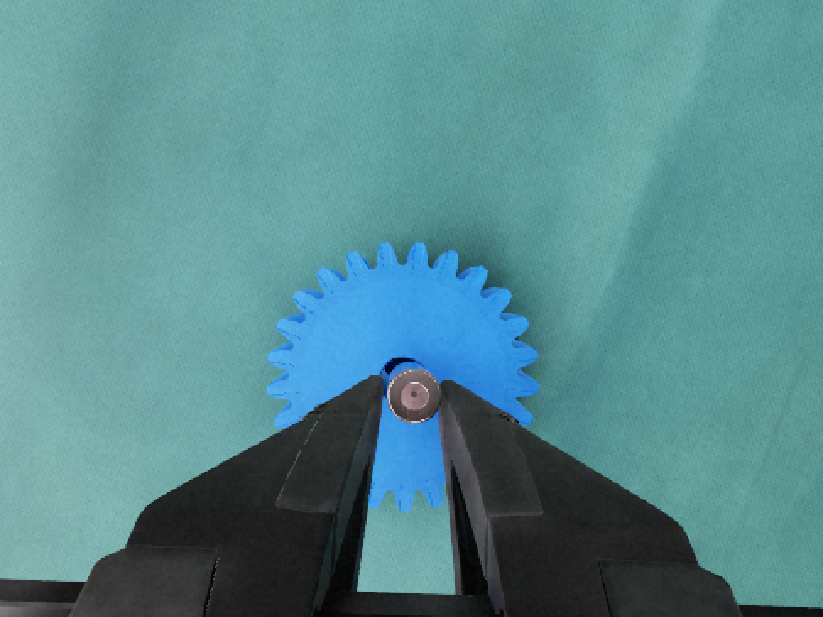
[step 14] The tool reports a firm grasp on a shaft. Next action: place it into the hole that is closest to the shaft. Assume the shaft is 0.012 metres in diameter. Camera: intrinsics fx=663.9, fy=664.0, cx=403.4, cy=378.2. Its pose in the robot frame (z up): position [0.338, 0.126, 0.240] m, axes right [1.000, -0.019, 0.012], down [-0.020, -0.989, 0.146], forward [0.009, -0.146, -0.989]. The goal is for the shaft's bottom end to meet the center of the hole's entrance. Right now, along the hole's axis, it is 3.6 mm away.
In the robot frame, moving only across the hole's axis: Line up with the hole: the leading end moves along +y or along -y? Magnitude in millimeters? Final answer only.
0.1 mm -y
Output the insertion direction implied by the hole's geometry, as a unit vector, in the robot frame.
[0.00, 0.00, -1.00]
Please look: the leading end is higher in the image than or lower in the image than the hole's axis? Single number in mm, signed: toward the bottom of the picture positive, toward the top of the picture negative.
-0.1
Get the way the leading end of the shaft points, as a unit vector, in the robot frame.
[0.00, -0.09, -1.00]
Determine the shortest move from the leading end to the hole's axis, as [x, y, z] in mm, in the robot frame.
[-1.7, -0.1, 0.0]
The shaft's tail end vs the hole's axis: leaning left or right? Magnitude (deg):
0°
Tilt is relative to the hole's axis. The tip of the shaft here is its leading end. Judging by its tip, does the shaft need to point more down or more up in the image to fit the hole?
up
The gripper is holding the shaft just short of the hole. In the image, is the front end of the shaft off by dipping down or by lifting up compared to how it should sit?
down
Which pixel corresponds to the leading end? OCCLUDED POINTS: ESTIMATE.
(409, 382)
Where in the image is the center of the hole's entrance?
(403, 380)
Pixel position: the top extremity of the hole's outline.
(403, 357)
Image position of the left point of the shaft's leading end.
(388, 382)
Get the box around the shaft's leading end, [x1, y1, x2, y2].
[388, 361, 429, 402]
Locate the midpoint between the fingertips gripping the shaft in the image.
(411, 389)
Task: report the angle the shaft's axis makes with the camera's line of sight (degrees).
4
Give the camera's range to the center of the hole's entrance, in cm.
19.6 cm
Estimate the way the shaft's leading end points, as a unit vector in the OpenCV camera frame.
[-0.01, -0.05, 1.00]
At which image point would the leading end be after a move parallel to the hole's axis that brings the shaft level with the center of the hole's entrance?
(409, 380)
